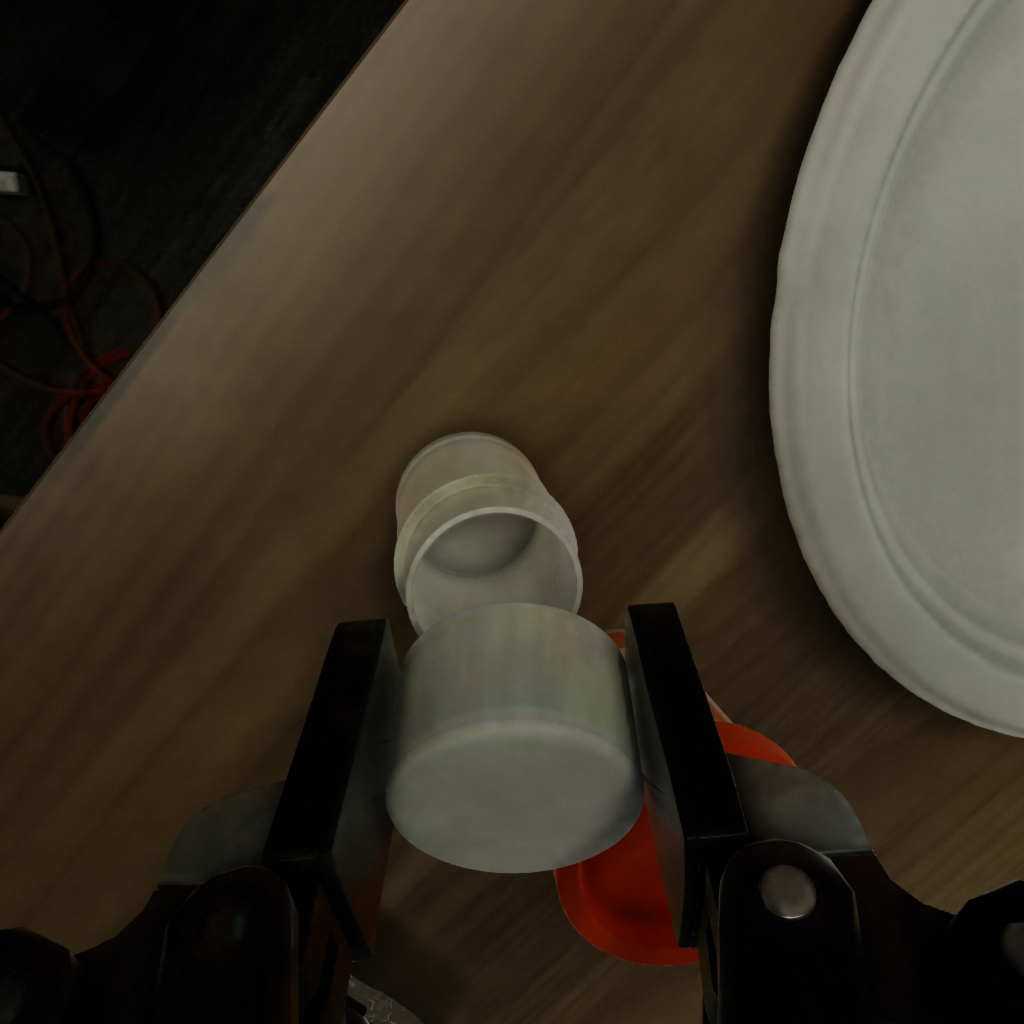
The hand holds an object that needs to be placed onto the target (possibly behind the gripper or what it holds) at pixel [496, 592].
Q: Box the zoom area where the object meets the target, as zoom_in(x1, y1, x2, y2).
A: zoom_in(180, 380, 670, 870)
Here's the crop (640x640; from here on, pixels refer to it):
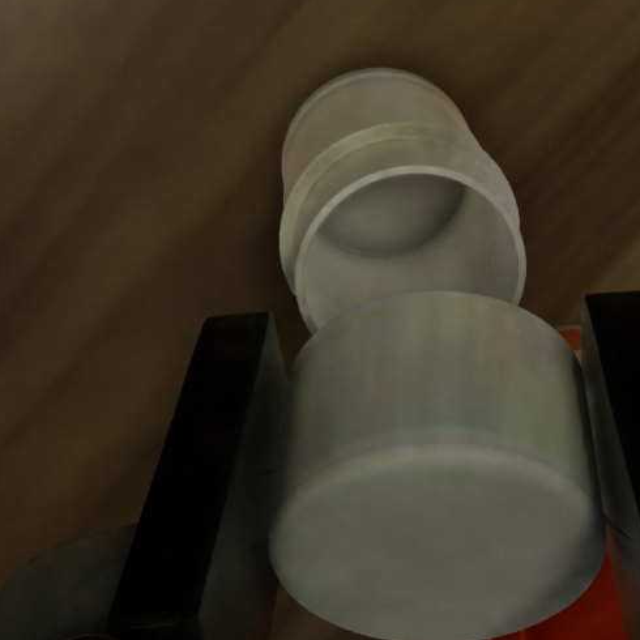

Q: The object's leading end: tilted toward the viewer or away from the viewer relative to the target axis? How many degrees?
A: Toward, 16 degrees

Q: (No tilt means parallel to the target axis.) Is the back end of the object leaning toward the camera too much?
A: No

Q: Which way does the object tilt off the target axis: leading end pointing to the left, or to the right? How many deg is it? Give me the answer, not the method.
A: Right, 12 degrees

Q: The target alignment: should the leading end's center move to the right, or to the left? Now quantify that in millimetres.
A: Right, 1.6 mm

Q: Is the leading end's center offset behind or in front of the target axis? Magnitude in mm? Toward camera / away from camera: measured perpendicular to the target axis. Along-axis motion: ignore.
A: Behind, 5.3 mm

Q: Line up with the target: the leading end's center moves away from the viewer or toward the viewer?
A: Toward
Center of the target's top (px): x=413, y=277
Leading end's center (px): x=435, y=396
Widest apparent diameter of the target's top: 235 px
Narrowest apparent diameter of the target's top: 211 px
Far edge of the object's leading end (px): x=471, y=483
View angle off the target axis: 26 degrees
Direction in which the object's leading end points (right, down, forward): [-0.01, -0.61, 0.79]
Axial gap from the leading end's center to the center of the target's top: 19.0 mm
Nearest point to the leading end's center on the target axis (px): x=437, y=352
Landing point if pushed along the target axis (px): x=412, y=317
